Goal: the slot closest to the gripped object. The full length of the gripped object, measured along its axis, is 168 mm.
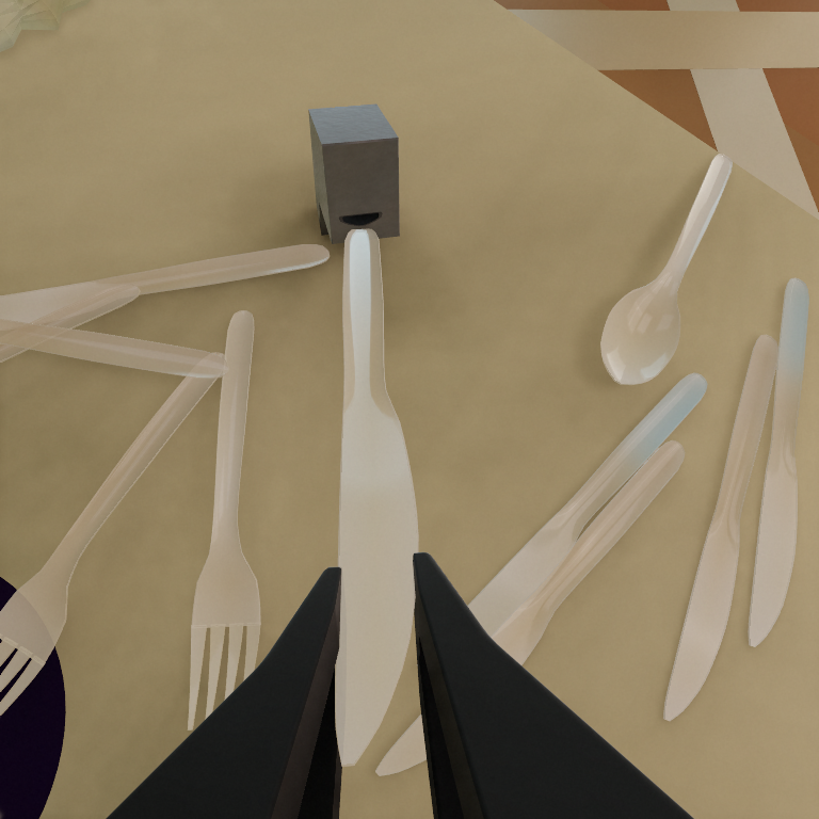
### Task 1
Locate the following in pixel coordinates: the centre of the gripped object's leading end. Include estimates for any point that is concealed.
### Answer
(361, 229)

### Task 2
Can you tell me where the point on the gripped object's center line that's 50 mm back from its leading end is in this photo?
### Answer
(364, 309)

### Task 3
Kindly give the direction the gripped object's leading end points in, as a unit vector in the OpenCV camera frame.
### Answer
[-0.08, -0.69, 0.72]

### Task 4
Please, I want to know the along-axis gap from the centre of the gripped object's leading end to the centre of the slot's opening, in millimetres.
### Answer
1.1 mm

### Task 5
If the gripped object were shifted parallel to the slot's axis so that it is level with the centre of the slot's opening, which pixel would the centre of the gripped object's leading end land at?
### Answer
(361, 228)

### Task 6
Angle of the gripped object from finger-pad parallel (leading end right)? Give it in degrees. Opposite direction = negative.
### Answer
-1

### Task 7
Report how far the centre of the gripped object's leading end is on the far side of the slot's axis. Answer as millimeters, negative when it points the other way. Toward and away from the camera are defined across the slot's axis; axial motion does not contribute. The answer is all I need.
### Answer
2.9

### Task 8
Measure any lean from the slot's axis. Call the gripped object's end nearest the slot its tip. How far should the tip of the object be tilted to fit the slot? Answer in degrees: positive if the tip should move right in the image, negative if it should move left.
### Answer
-9°

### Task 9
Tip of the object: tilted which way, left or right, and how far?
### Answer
9° to the right

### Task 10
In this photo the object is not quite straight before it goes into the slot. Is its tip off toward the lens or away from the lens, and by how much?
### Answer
Away from the lens, 3°

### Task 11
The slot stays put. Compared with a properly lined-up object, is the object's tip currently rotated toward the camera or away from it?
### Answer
The tip is rotated 3° away from the camera.
